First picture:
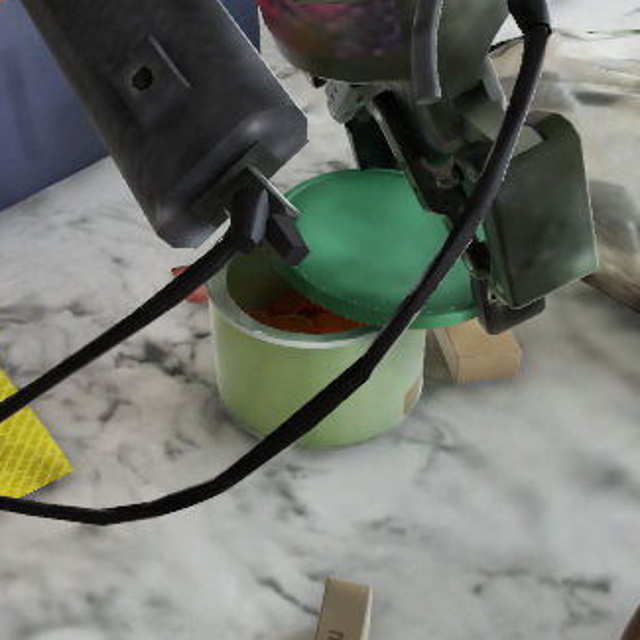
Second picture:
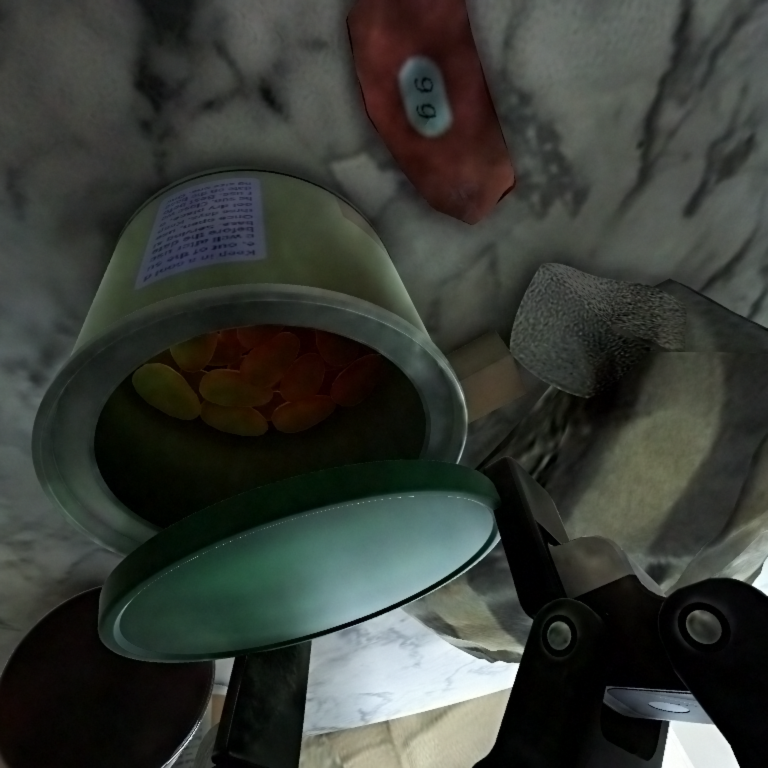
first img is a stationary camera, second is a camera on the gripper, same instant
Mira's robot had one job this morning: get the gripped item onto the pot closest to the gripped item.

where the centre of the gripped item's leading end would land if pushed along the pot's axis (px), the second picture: [315, 529]
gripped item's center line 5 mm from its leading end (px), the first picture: [388, 238]
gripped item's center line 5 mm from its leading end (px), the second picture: [324, 585]

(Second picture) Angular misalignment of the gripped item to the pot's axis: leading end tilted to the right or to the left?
left

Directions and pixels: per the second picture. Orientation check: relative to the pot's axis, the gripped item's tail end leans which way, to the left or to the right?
right
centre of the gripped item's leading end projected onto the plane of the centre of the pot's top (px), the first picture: [385, 267]
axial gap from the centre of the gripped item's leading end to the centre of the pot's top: 9.5 mm

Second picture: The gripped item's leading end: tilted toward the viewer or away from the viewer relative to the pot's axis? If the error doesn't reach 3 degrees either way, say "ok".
toward

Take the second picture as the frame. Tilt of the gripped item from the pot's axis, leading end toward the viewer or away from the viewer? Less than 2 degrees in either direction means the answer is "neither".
toward
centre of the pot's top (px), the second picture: [276, 471]
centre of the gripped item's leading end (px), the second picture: [320, 564]

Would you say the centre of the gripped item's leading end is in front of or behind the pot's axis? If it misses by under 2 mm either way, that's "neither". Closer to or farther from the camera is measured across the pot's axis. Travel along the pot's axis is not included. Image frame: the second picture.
behind

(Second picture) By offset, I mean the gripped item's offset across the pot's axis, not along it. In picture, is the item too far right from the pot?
Yes

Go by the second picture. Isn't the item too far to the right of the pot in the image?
Yes
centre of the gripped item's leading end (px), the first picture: [385, 248]
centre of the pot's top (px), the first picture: [315, 266]

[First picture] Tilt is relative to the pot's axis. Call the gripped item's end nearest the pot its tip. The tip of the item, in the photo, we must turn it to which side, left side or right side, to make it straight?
right

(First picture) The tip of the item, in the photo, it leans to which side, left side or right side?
left
